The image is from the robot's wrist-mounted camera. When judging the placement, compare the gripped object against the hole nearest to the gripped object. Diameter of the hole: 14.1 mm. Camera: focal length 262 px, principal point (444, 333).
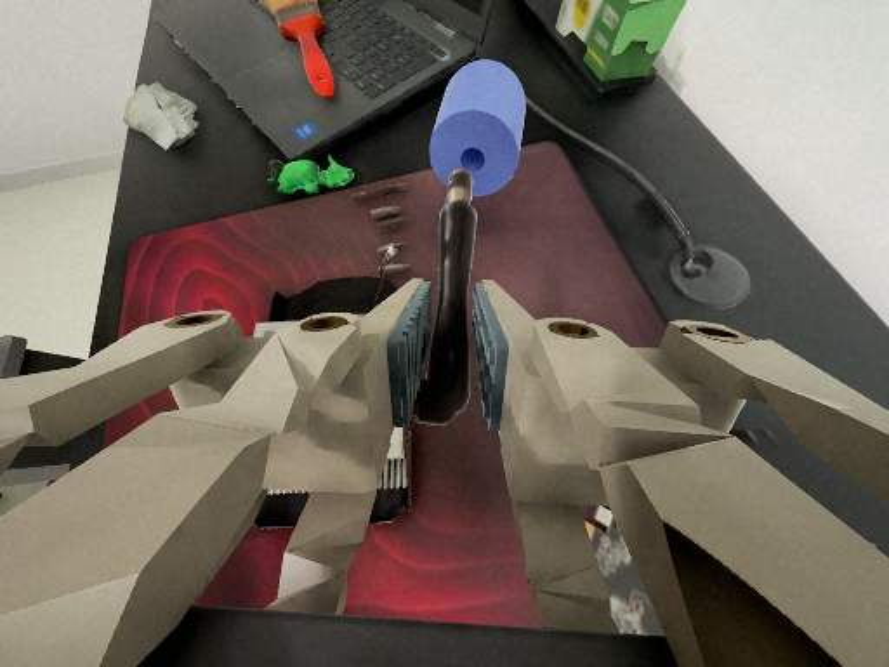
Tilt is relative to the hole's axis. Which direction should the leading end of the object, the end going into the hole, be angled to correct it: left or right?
right
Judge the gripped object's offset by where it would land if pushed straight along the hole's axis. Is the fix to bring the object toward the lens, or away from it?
Away from the lens, 18.5 mm.
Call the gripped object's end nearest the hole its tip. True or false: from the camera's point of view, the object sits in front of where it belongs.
True
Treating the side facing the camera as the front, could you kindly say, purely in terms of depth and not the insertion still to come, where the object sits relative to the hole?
In front of it
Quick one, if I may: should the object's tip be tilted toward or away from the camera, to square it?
Toward
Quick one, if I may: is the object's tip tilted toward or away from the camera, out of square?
Away
